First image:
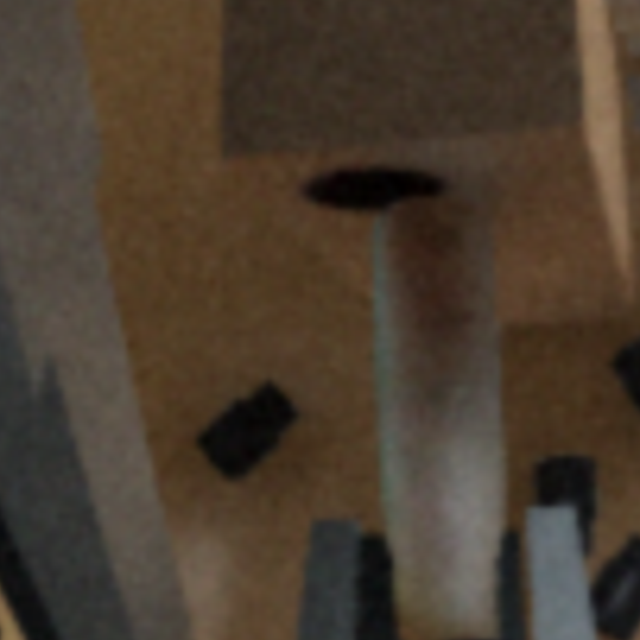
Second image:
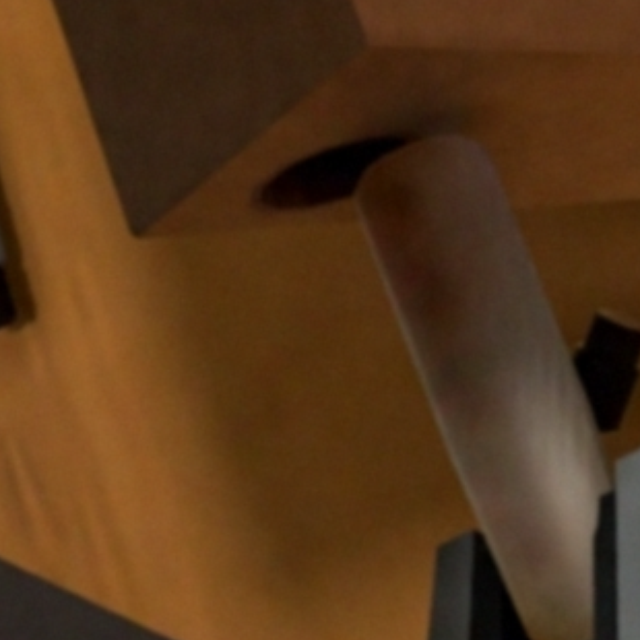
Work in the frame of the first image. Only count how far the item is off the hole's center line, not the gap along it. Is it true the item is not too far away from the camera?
No

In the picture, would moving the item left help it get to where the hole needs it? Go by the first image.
Yes

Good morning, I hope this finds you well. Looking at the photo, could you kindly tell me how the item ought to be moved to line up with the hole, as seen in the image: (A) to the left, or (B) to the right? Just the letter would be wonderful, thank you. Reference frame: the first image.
A

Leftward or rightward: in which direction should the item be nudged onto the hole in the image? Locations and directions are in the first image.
Leftward
